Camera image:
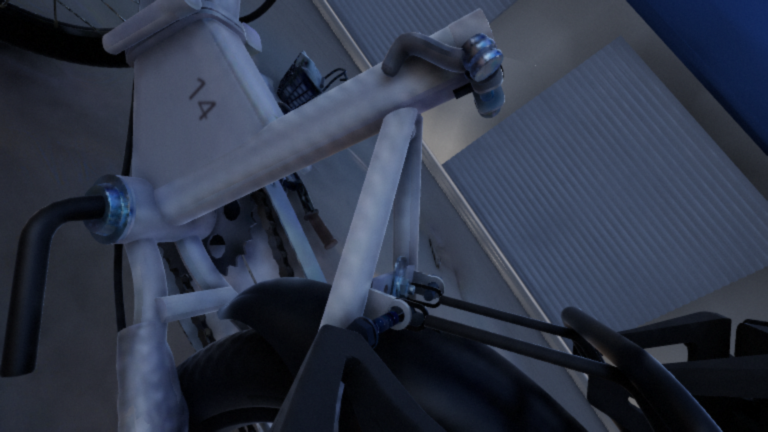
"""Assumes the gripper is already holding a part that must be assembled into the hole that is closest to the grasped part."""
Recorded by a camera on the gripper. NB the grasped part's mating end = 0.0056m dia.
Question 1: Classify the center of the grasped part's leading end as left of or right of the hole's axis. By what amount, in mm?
0.1 mm left
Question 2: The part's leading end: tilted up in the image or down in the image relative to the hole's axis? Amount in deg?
6° up
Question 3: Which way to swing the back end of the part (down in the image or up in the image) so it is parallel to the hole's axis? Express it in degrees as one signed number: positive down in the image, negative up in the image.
-6
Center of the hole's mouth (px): (396, 315)
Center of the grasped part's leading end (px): (393, 317)
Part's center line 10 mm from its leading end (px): (377, 326)
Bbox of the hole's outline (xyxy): [387, 306, 404, 324]
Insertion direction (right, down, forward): [0.34, 0.04, 0.94]
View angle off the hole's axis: 23°
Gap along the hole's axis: 3.4 mm
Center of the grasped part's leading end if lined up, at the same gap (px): (393, 317)
